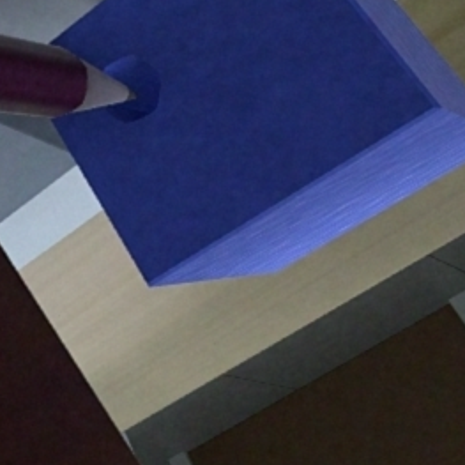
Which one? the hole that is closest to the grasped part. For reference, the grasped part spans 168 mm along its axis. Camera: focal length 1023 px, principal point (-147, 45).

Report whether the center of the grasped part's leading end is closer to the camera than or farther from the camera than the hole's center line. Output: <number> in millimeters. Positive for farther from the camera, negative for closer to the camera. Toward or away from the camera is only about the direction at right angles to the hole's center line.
-2.2
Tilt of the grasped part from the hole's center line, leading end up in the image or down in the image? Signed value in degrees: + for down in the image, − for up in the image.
-1
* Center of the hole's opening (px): (129, 89)
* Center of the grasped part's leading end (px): (134, 95)
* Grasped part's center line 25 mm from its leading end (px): (42, 80)
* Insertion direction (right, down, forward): [0.63, 0.13, 0.77]
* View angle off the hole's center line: 25°
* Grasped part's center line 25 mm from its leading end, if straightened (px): (43, 74)
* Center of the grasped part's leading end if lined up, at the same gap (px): (121, 87)
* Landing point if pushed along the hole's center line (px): (142, 97)
